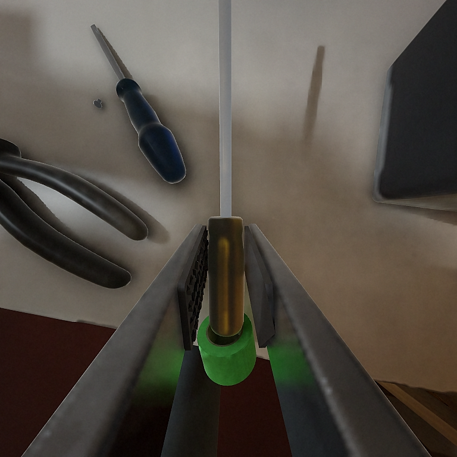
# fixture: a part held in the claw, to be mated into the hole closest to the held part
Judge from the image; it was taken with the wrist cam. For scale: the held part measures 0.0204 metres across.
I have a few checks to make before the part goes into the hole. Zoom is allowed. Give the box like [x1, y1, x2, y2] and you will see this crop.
[130, 200, 300, 370]
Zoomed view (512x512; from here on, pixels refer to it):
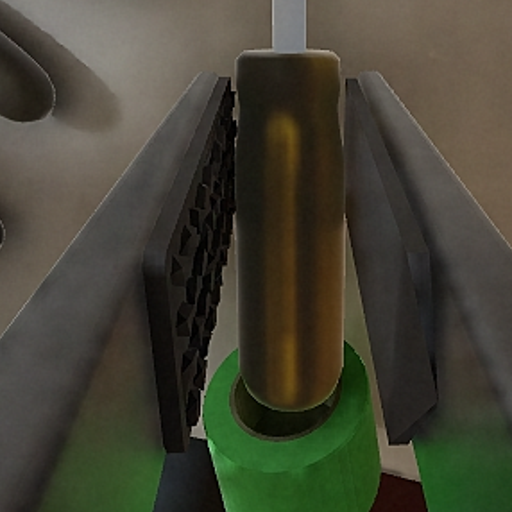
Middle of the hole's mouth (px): [285, 387]
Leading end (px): [291, 382]
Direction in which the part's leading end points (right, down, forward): [0.01, 0.99, 0.16]
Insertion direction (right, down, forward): [0.16, 0.95, 0.26]
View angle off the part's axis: 49.7°
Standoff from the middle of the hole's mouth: 3.2 mm
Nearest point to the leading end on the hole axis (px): [282, 374]
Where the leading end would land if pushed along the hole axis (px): [293, 394]
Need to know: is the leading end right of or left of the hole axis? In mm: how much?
Right, 1.3 mm
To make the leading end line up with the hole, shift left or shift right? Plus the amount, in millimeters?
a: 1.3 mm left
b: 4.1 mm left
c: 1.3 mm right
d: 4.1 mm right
a
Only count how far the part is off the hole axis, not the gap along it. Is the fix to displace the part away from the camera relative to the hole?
Yes
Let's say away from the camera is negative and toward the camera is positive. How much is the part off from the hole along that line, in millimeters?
+2.2 mm
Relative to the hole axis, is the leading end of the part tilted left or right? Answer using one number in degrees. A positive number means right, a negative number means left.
-9.5
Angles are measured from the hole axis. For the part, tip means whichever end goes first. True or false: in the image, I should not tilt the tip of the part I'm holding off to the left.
True
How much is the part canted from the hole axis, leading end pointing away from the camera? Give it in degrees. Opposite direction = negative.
-4.5
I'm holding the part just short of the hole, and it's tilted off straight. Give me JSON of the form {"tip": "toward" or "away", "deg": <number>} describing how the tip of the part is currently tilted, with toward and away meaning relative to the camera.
{"tip": "toward", "deg": 4.5}
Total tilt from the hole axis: 10.5°
